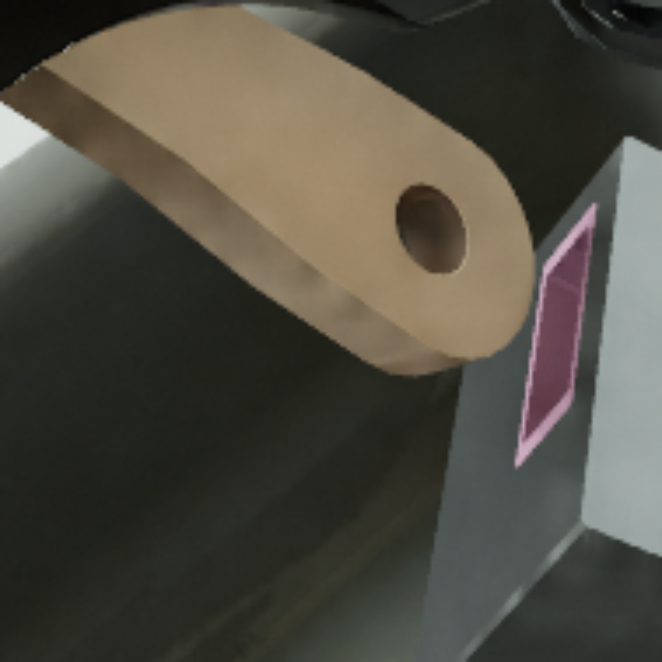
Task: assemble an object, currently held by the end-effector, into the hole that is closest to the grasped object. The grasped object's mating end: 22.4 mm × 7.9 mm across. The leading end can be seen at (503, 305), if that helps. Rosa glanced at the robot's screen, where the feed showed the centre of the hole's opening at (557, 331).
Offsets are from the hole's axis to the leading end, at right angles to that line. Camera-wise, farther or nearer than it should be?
Nearer

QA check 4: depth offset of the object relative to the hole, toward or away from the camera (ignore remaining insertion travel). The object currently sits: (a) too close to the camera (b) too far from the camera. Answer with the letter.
a

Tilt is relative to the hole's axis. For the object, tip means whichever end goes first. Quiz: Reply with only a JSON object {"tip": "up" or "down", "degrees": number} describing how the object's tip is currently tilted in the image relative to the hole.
{"tip": "down", "degrees": 7}

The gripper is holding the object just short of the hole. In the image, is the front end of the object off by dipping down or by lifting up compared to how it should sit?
down

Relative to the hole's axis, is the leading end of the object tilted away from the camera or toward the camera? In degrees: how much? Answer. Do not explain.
away, 21°

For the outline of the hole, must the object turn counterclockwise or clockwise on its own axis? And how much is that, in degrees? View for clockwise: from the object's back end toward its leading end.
counterclockwise, 16°

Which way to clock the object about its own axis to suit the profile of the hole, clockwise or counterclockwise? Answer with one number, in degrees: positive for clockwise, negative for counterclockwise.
-16

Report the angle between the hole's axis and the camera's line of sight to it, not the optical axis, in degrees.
74°

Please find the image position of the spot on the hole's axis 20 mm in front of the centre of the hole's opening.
(370, 247)

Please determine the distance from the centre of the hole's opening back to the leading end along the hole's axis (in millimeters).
7 mm

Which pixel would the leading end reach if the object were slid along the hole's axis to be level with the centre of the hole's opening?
(569, 334)

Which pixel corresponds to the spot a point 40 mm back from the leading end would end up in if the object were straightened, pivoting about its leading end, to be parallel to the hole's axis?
(99, 123)
